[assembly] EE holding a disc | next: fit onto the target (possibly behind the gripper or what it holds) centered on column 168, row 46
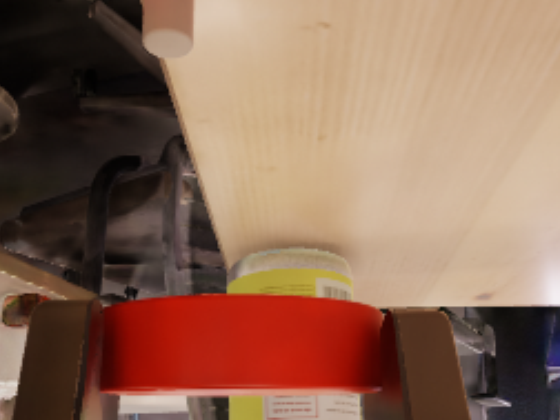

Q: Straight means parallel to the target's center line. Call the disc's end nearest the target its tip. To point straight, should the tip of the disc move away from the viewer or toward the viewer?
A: away

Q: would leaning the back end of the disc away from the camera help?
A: no

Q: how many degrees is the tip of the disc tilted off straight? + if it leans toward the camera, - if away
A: +6°

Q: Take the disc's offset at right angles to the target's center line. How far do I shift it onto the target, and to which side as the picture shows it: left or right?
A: 10 mm to the left

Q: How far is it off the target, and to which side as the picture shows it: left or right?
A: 10 mm to the right

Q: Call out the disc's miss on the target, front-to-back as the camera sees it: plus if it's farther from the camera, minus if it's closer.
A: +4 mm
